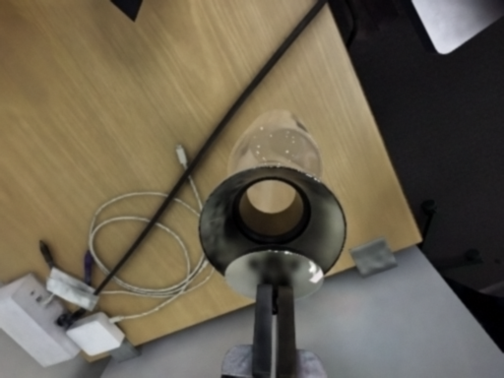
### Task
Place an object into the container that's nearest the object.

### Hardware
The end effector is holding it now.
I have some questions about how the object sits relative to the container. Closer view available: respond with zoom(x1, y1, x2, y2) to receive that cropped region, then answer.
zoom(150, 110, 390, 350)
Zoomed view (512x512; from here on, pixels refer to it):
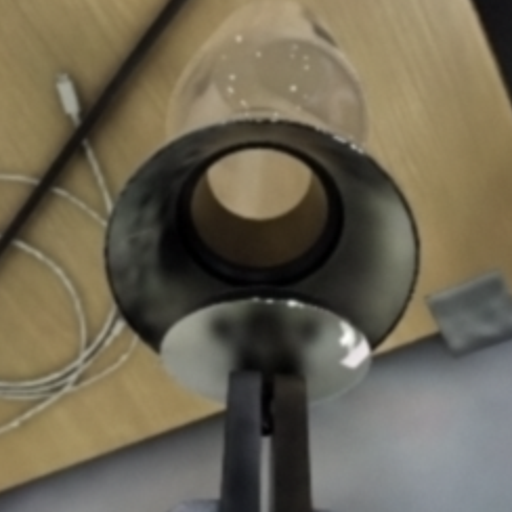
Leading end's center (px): [264, 335]
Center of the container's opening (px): [260, 267]
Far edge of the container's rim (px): [258, 384]
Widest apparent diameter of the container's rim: 302 px
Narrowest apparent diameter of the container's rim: 258 px
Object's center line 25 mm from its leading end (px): [265, 435]
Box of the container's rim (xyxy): [112, 124, 414, 383]
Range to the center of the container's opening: 15.3 cm
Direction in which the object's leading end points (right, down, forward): [0.05, -0.67, 0.74]
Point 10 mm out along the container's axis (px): [260, 289]
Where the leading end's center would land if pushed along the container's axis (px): [264, 310]
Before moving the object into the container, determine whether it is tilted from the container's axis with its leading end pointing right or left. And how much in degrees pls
Left, 1 deg
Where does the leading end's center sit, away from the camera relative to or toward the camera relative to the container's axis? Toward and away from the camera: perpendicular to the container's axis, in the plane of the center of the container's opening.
Away
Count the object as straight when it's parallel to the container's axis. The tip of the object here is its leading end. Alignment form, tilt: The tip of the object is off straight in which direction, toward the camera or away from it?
The tip is off straight by 19° toward the camera.
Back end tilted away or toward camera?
away
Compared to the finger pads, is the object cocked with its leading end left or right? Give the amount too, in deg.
Left, 1 deg
